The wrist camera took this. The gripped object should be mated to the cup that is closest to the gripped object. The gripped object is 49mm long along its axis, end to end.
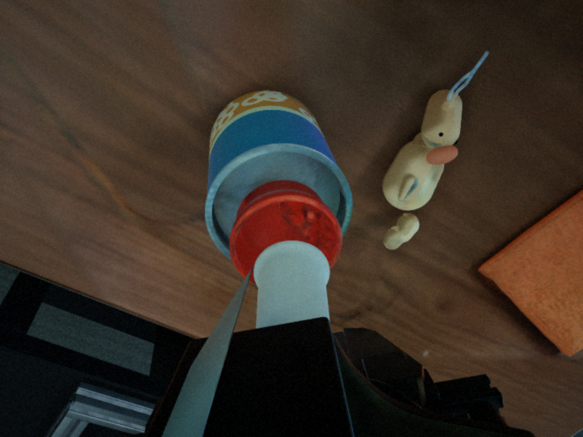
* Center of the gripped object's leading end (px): (291, 270)
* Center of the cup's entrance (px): (286, 246)
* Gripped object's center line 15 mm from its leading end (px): (292, 296)
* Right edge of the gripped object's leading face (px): (329, 265)
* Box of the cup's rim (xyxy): [235, 202, 337, 286]
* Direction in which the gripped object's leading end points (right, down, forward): [-0.02, -0.53, 0.85]
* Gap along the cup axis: 16 mm
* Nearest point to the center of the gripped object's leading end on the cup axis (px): (291, 270)
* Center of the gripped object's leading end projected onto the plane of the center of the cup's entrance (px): (286, 246)
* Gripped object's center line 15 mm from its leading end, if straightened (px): (296, 296)
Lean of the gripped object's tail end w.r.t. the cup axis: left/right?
Left
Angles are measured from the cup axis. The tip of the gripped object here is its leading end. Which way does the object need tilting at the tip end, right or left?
Left
